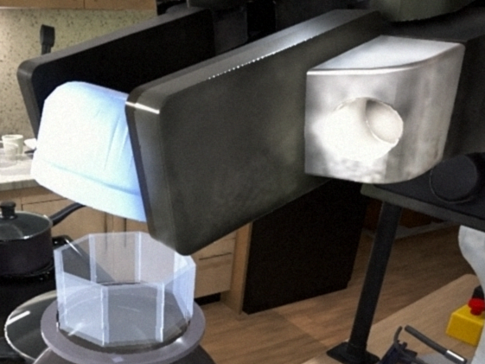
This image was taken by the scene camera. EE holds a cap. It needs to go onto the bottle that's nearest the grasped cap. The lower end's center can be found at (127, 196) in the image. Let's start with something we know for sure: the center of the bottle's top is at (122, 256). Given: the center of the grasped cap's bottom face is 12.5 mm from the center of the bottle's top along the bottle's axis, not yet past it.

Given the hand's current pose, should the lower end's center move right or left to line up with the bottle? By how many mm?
1 mm left
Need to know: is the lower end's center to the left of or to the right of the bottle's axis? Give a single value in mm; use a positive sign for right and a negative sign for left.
1
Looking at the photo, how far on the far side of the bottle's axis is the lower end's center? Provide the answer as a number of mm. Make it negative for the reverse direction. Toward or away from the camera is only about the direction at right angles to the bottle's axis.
-4
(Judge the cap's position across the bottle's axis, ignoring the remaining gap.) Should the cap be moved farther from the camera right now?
Yes
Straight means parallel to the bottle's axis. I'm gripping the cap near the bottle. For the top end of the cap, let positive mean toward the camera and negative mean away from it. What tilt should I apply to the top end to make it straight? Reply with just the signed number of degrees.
6
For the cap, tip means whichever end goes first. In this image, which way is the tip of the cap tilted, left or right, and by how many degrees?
Left, 15 degrees
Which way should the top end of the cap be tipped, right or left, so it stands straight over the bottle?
It should be tipped left.
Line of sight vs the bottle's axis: 67 degrees
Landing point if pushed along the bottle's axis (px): (127, 264)
